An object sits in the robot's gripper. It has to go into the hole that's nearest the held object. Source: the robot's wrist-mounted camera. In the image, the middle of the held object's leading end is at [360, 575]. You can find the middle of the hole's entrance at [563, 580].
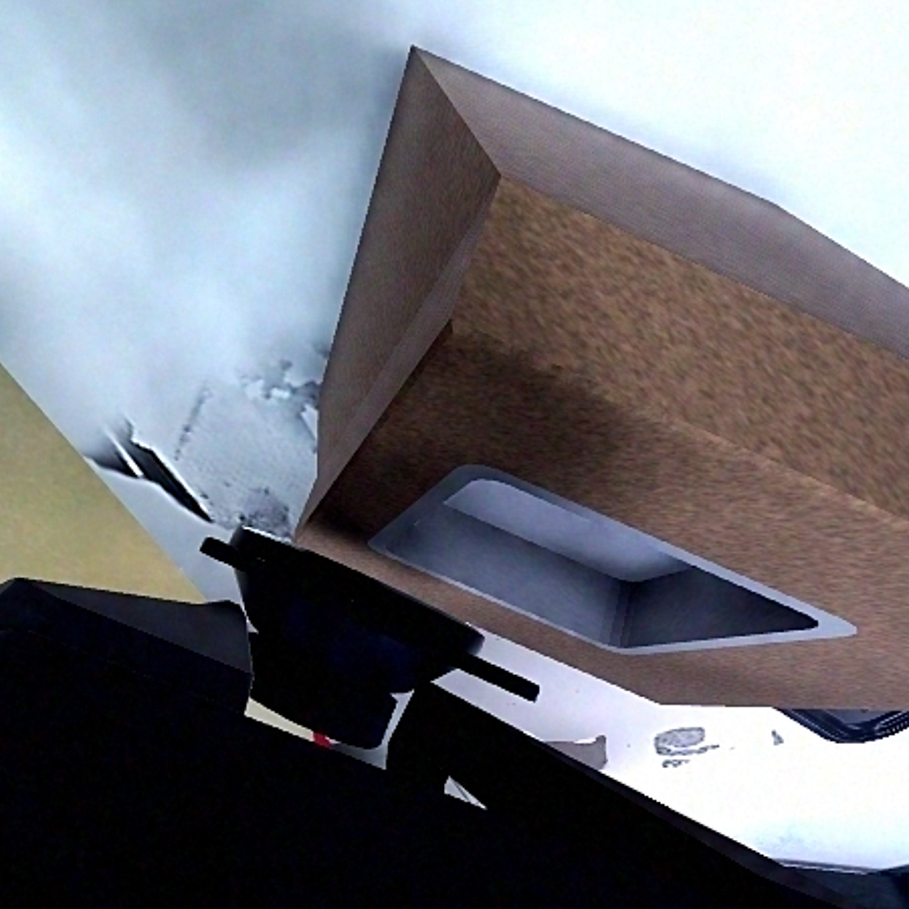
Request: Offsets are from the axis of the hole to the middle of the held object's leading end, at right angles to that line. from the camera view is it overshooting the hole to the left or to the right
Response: to the left
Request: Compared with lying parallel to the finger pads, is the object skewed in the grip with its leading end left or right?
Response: Right
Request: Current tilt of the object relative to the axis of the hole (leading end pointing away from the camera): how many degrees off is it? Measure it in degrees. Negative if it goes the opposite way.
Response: -10.4
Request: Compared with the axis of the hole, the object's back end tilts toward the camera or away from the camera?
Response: Away
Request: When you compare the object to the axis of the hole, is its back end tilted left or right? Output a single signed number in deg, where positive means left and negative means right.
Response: 4.6
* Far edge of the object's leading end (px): [374, 586]
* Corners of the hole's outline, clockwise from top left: [380, 548], [482, 473], [834, 626], [615, 649]
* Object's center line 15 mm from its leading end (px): [325, 656]
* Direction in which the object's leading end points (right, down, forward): [0.40, -0.89, 0.20]
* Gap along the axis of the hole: 11.4 mm
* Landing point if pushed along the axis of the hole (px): [381, 517]
